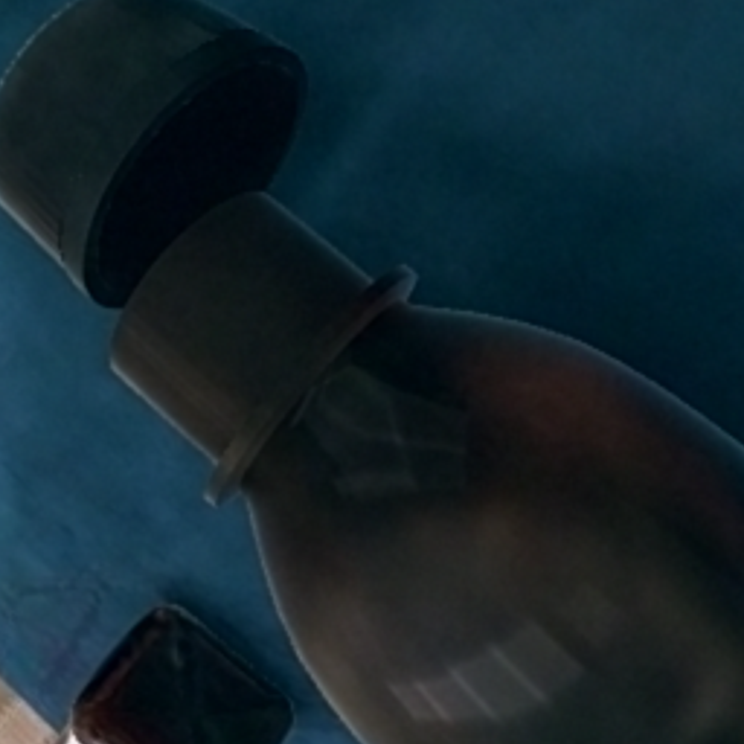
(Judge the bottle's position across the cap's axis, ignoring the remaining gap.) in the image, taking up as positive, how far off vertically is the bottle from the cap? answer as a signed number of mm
-9 mm
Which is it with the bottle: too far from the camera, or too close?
Too far from the camera, 8 mm.
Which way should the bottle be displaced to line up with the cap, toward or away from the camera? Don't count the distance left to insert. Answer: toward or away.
toward
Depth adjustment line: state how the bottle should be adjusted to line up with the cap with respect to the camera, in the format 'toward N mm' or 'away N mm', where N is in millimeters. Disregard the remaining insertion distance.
toward 8 mm
